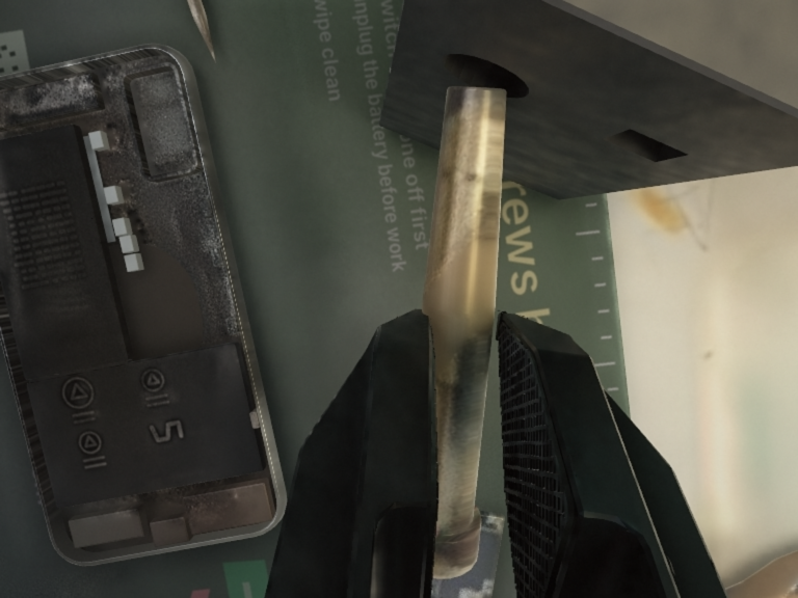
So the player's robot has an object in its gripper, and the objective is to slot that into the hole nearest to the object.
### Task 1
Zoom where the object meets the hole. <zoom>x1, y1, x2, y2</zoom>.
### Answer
<zoom>250, 0, 640, 390</zoom>
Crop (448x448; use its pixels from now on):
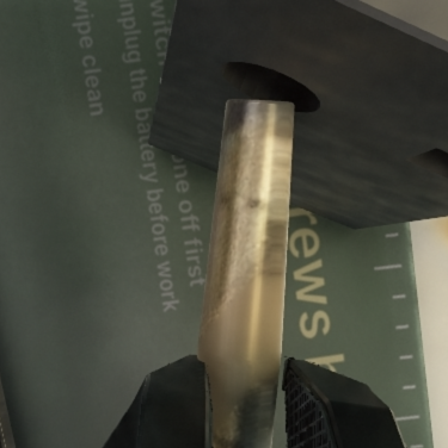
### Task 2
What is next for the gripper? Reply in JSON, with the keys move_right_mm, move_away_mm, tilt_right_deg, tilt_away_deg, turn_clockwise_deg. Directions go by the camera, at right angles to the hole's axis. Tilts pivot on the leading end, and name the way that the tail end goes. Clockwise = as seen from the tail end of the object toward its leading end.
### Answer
{"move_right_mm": 0.6, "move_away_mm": 0.1, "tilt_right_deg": -18, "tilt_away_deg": -15, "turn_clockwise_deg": 0}
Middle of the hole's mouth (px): (270, 88)
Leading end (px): (260, 100)
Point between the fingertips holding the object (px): (235, 368)
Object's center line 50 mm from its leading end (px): (231, 438)
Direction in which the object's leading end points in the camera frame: [0.05, -0.95, -0.32]
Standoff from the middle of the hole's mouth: 2.0 mm
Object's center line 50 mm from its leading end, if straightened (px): (124, 443)
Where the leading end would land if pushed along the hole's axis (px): (266, 86)
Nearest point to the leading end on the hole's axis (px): (264, 102)
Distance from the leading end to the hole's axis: 0.6 mm
